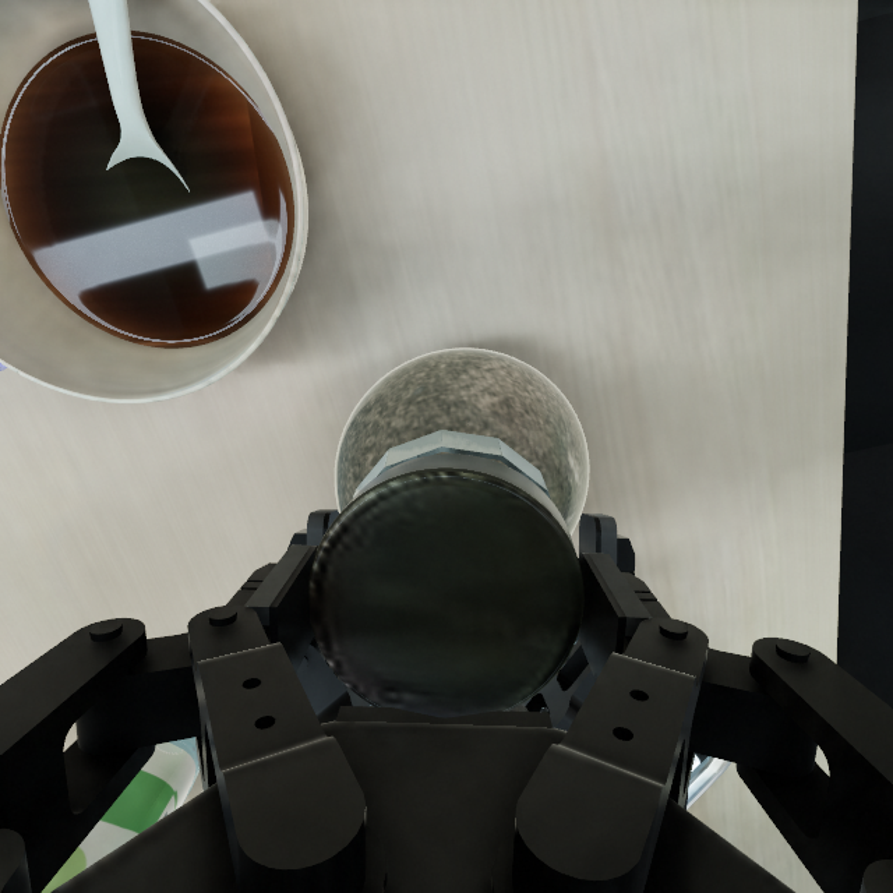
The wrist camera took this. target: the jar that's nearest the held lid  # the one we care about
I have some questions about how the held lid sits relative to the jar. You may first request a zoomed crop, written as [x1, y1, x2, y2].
[290, 410, 650, 770]
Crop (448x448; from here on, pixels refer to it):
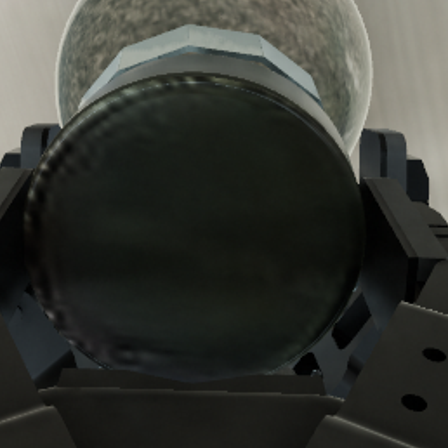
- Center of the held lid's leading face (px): (200, 204)
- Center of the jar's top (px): (202, 176)
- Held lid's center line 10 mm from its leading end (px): (200, 225)
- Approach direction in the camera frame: [0.00, -0.34, 0.94]
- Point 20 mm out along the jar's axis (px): (203, 228)
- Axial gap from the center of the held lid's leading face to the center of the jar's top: 5 mm
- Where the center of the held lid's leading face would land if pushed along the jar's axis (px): (200, 193)
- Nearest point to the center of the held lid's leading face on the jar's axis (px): (203, 187)

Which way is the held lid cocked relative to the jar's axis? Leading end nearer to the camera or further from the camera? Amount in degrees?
8° further

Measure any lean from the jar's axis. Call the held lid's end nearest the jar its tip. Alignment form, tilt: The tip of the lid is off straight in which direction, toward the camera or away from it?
The tip is off straight by 8° away from the camera.

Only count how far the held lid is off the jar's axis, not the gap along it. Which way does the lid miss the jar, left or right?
left

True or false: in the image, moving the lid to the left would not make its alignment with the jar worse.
False

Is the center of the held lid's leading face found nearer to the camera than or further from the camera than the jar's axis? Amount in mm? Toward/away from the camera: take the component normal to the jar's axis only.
4 mm further

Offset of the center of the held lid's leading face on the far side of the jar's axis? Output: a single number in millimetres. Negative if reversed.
4
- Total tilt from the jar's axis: 8°
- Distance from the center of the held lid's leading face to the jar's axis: 4 mm
